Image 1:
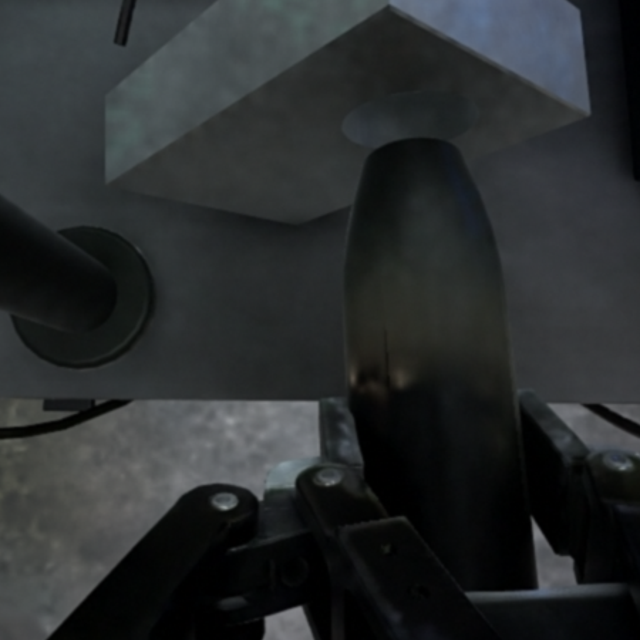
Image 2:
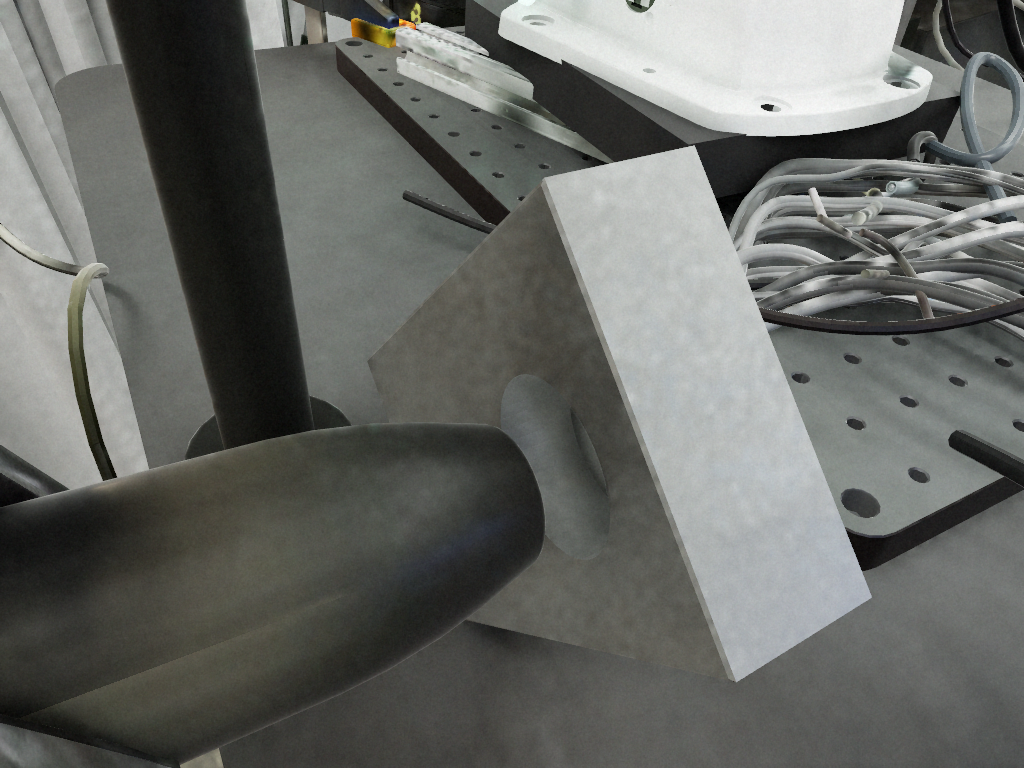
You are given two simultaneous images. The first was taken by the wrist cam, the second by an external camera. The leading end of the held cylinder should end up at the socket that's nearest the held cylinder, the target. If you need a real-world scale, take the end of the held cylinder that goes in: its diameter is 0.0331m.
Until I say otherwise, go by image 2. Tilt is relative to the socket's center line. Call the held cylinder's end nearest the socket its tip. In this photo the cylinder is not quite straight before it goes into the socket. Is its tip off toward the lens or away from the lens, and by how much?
Away from the lens, 4°
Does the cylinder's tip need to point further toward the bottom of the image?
No
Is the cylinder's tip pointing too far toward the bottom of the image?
Yes
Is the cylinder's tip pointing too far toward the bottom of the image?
Yes
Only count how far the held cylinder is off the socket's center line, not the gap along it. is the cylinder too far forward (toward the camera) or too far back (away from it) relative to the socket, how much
too far back, 1.5 mm
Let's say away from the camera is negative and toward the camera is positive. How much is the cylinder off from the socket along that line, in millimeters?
-1.5 mm
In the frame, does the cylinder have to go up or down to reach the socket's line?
It has to go up in the frame.
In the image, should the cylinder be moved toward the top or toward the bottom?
Top
